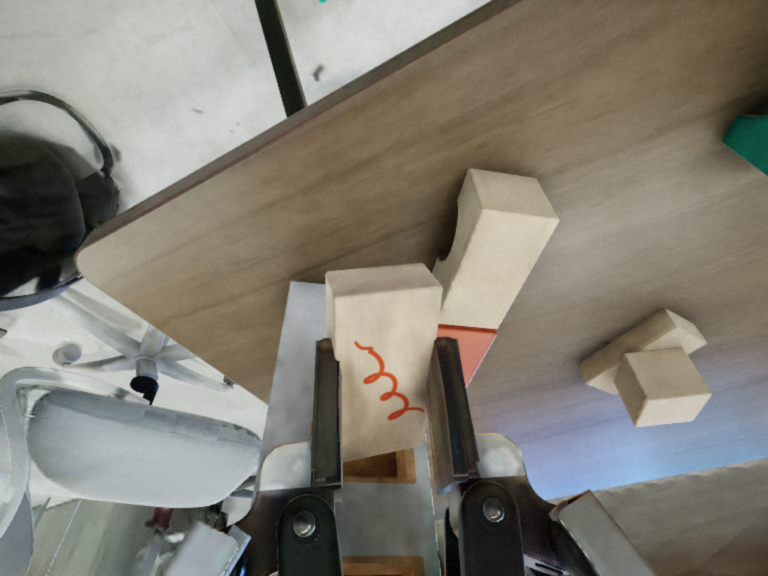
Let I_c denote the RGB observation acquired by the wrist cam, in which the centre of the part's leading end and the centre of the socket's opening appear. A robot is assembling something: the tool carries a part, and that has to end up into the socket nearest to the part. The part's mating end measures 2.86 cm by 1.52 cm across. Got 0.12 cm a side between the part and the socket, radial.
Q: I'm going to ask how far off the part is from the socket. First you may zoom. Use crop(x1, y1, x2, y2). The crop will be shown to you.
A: crop(250, 230, 530, 510)
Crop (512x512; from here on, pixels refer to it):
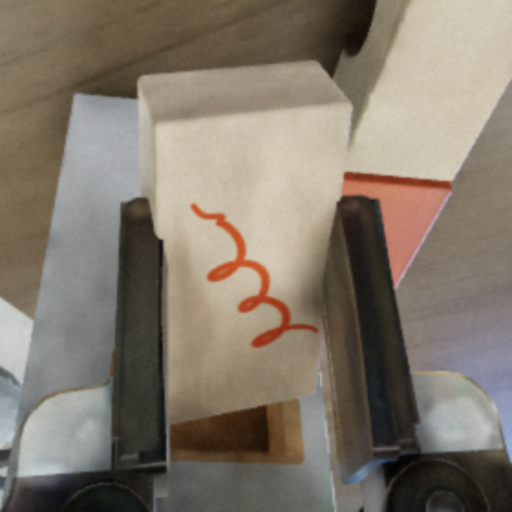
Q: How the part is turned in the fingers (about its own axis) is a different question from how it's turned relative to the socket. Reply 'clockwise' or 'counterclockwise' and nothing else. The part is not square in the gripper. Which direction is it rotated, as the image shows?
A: counterclockwise
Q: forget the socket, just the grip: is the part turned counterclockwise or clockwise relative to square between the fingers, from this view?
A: counterclockwise
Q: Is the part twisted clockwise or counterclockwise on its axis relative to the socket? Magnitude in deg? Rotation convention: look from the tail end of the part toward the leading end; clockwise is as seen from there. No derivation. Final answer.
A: 12 deg counterclockwise
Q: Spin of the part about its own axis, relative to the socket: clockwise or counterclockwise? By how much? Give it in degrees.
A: 12 deg counterclockwise
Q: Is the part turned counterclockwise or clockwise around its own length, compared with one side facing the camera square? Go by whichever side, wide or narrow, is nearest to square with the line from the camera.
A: counterclockwise
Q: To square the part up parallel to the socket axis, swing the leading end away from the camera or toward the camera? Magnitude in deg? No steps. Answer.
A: 13 deg away
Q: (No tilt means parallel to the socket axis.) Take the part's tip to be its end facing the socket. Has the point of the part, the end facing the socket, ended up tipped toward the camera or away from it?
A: Toward the camera
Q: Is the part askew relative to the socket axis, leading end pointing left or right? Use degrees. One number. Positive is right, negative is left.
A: 11
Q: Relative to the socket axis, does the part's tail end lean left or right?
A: left
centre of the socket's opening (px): [205, 404]
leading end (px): [230, 378]
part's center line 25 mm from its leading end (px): [234, 274]
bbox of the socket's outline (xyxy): [121, 358, 286, 453]
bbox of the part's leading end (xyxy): [146, 334, 317, 429]
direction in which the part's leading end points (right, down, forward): [-0.04, 0.87, 0.49]
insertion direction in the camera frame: [-0.16, 0.70, 0.69]
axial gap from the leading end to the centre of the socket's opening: 12.9 mm
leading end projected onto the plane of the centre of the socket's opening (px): [220, 408]
